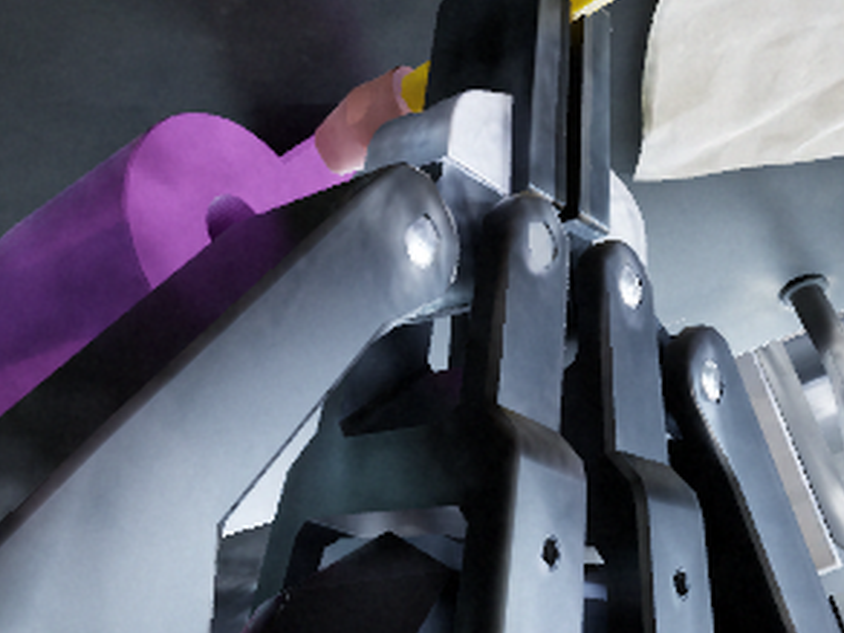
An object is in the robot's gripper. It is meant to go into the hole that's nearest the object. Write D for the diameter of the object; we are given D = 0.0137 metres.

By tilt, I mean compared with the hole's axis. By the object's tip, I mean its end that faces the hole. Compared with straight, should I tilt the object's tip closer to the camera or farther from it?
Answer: Closer to the camera.

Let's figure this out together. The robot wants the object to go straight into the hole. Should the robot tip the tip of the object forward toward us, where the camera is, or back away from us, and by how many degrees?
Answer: Forward toward us, 9 degrees.

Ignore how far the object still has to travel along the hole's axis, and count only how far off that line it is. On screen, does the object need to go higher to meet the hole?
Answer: No

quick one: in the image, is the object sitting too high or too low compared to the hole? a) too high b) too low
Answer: a
